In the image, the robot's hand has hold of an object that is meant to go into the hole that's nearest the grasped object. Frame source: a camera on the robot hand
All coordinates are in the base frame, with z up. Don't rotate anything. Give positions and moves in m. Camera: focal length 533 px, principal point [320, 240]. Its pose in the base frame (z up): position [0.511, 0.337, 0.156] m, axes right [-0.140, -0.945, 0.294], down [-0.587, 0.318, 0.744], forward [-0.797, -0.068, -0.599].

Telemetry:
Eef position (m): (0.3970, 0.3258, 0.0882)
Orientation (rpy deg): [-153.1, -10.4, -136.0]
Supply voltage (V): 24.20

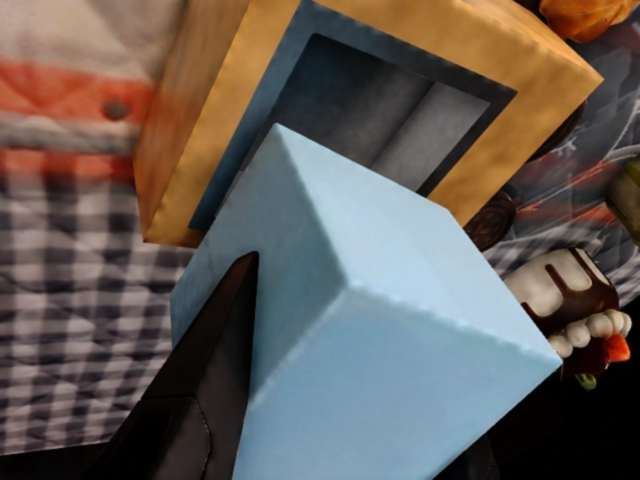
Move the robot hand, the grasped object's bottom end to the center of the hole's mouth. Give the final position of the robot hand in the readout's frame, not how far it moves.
(0.4120, 0.3062, 0.0730)
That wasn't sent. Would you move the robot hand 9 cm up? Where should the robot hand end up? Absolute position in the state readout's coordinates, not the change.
(0.3970, 0.3258, 0.1782)
